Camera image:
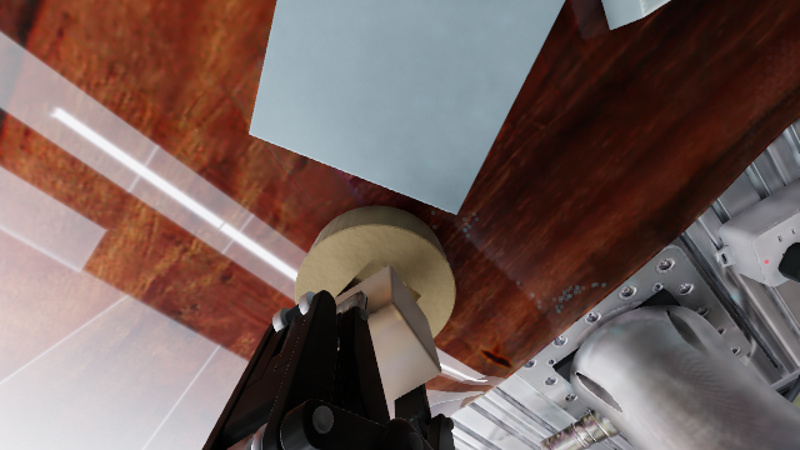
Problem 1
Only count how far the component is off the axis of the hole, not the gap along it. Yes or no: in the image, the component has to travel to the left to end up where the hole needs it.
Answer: Yes
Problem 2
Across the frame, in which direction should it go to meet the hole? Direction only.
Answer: left
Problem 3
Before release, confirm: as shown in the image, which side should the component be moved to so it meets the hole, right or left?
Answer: Left
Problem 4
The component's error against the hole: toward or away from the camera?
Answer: Toward
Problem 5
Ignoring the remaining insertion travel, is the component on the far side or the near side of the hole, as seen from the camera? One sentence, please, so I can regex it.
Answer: It is on the near side.
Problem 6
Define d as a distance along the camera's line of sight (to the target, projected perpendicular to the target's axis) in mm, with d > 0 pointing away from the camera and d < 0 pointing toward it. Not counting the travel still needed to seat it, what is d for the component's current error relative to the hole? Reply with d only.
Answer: -8.8
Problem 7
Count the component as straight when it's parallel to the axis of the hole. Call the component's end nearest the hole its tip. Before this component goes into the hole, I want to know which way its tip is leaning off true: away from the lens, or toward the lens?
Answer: Away from the lens
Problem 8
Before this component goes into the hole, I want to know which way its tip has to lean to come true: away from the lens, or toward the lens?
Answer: Toward the lens
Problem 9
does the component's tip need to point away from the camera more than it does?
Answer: no
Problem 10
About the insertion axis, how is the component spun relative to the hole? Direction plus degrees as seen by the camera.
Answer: CW 17°
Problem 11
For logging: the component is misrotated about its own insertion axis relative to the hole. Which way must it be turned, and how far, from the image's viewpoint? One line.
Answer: counterclockwise 17 degrees
